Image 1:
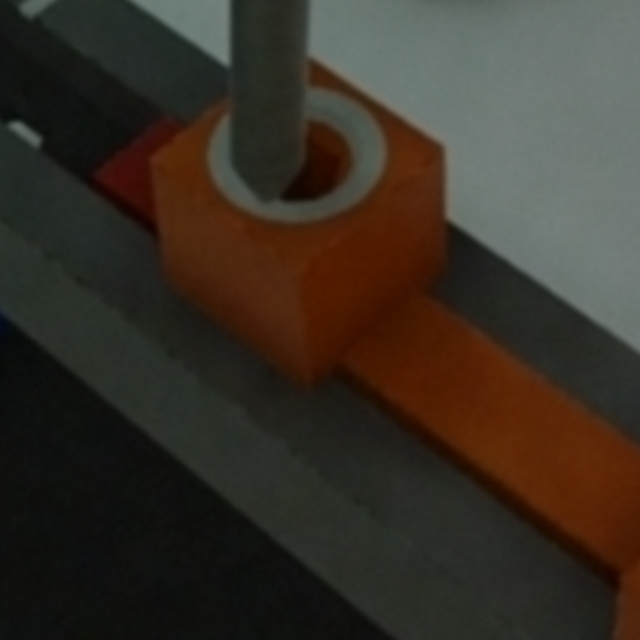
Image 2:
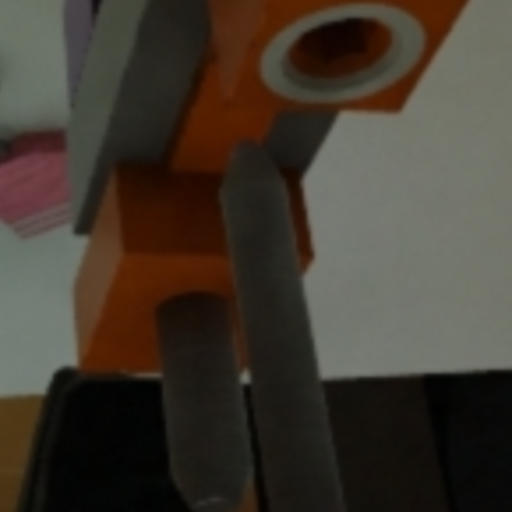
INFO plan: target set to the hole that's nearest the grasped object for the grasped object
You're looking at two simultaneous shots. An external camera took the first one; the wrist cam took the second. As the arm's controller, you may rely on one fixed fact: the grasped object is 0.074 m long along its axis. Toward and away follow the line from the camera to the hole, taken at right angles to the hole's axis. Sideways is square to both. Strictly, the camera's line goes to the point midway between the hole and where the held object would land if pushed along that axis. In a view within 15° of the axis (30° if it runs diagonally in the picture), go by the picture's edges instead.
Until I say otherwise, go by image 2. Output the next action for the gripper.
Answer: Swing the grasped object's rear end 4° nearer to the camera, pivoting on its leading end. Shift the grasped object 10 mm to the right and 2 mm nearer to the camera. Then slide it straight in.
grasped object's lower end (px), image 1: (266, 194)
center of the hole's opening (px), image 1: (296, 152)
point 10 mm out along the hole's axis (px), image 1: (290, 74)
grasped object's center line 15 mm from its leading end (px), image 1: (268, 71)
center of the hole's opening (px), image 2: (341, 55)
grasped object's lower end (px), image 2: (244, 142)
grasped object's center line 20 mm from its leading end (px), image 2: (277, 335)
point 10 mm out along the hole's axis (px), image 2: (358, 143)
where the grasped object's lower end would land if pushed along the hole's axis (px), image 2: (236, 87)
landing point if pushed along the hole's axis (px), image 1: (270, 244)
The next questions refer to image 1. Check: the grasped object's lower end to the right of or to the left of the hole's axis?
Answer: left
